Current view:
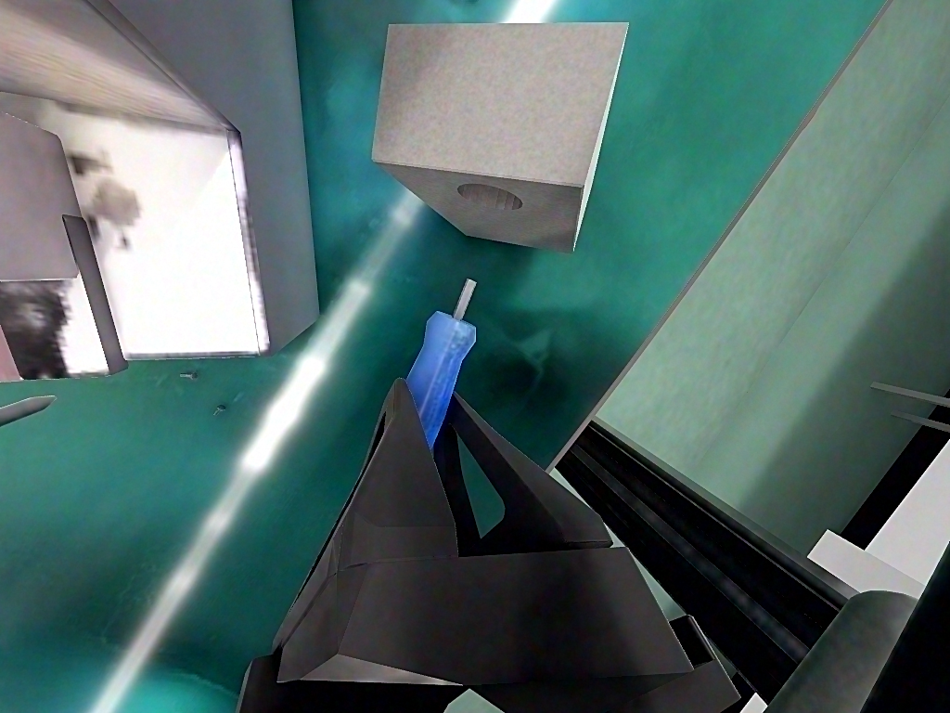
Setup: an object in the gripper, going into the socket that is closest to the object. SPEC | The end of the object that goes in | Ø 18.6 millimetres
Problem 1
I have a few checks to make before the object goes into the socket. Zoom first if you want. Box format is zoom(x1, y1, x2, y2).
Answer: zoom(320, 120, 690, 490)
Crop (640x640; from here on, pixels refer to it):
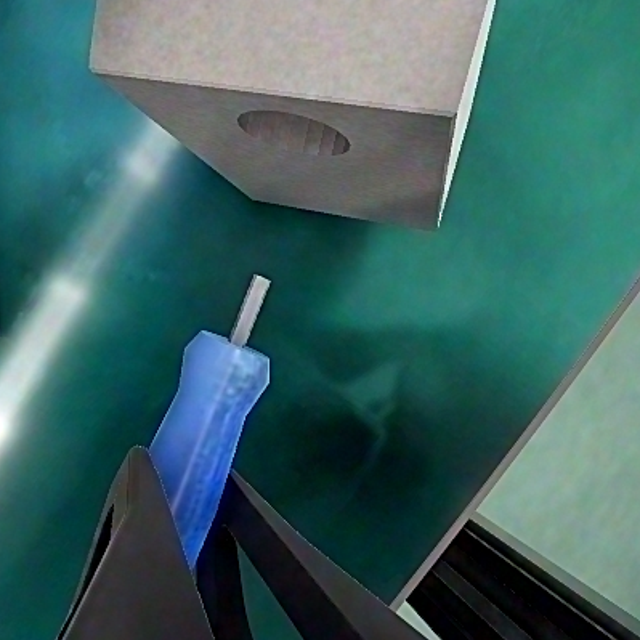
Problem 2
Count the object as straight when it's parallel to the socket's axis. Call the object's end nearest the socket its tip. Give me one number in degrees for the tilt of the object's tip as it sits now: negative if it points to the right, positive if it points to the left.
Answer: -10.0°
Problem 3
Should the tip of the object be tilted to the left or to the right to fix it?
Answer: The tip should be tilted to the left.
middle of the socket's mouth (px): [293, 135]
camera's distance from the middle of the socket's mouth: 12.0 cm
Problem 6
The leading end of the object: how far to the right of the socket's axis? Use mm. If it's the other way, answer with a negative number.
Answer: 0
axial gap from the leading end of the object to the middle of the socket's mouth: 30 mm
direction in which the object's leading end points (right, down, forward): [0.38, -0.91, -0.18]
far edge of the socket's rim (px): [290, 151]
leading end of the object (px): [262, 277]
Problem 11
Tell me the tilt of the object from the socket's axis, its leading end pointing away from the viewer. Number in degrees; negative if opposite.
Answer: 0.9
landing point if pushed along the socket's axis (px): [292, 135]
